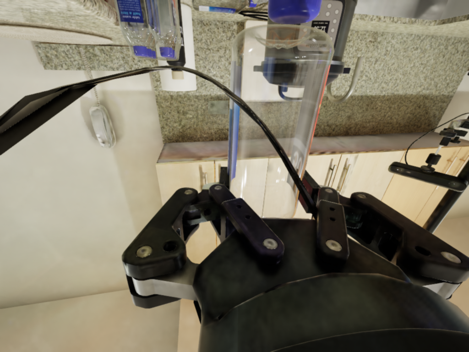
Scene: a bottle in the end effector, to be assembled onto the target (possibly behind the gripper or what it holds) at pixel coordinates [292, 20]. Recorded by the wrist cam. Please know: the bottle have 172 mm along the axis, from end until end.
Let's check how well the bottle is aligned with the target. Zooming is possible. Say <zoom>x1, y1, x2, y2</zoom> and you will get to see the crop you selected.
<zoom>200, 0, 390, 190</zoom>
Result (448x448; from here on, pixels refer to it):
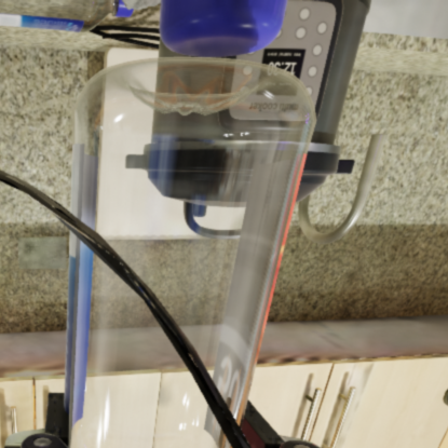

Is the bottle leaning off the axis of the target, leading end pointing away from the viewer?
yes

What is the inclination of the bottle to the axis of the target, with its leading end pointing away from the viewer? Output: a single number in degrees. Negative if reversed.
3

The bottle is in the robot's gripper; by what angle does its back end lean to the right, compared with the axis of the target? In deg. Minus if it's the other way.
-1

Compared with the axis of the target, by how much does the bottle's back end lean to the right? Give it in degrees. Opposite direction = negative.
-1

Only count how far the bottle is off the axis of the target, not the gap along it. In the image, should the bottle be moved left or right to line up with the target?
Right

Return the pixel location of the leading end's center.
x=191, y=79

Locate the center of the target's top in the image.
x=216, y=48

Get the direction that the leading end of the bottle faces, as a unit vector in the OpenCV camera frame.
[0.05, -0.89, -0.45]

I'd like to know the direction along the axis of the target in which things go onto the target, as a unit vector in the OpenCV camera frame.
[0.02, -0.87, -0.48]

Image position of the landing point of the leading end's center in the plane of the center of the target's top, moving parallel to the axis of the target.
x=194, y=49

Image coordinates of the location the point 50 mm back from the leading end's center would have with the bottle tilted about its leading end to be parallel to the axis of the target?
x=169, y=268
